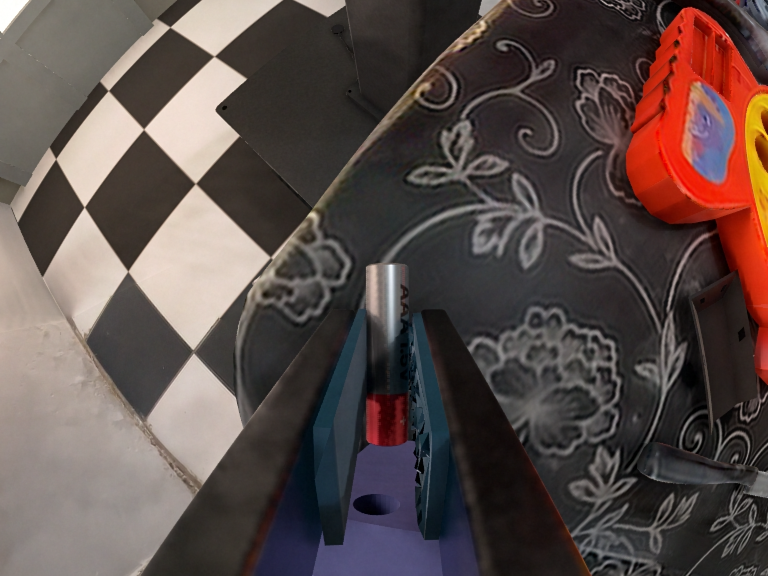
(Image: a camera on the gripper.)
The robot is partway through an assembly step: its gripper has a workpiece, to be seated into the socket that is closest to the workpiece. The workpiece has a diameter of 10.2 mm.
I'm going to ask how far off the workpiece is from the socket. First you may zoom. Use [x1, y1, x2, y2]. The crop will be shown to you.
[240, 220, 570, 550]
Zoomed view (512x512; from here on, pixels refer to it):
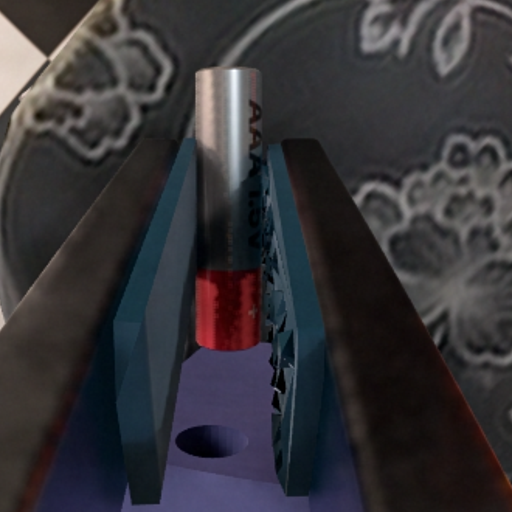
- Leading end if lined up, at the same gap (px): [212, 368]
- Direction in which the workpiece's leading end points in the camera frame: [0.00, 1.00, -0.07]
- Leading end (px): [228, 348]
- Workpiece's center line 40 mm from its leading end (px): [228, 96]
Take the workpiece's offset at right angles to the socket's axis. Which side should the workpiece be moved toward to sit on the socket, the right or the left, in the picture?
left
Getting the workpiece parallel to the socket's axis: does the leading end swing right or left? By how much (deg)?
Left, 1 degree
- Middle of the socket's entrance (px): [211, 440]
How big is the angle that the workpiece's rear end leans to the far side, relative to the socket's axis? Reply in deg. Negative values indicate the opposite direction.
0
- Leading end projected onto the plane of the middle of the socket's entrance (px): [227, 415]
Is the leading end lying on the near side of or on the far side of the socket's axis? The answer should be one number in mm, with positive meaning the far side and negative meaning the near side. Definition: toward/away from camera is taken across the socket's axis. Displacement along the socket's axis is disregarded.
+9
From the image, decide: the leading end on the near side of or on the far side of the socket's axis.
Far side
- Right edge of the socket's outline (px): [248, 440]
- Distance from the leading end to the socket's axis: 9 mm
